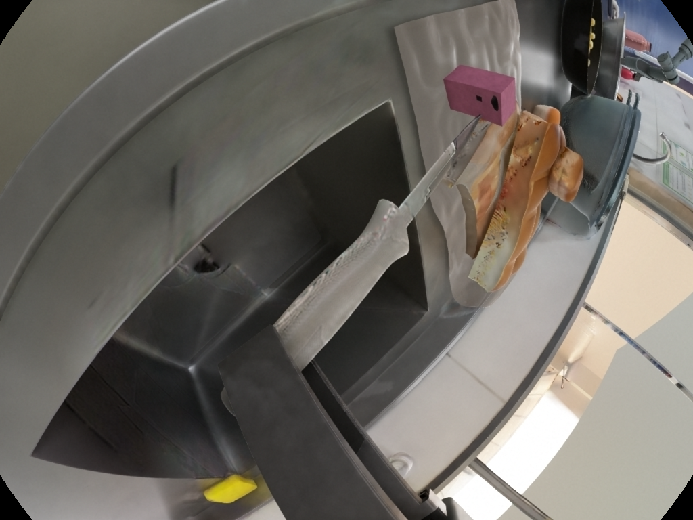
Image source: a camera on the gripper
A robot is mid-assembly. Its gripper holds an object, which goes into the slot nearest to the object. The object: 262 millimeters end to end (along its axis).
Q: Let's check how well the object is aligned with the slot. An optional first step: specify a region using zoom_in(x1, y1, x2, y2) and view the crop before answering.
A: zoom_in(430, 60, 530, 160)
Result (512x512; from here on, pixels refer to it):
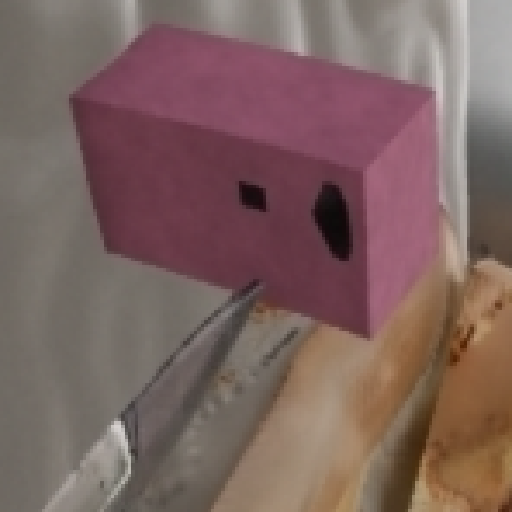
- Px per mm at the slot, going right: 6.0
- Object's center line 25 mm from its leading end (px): (208, 348)
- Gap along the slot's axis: 20.3 mm
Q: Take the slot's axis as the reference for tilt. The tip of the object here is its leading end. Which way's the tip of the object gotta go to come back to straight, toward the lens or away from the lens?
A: Toward
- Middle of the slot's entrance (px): (331, 221)
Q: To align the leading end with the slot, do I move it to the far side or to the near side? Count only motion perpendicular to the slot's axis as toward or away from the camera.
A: Near side
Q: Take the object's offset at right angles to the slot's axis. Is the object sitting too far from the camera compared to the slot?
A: Yes
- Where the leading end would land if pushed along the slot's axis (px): (312, 227)
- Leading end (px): (259, 286)
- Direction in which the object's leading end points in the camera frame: [0.62, -0.71, 0.32]
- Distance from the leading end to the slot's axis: 4.8 mm
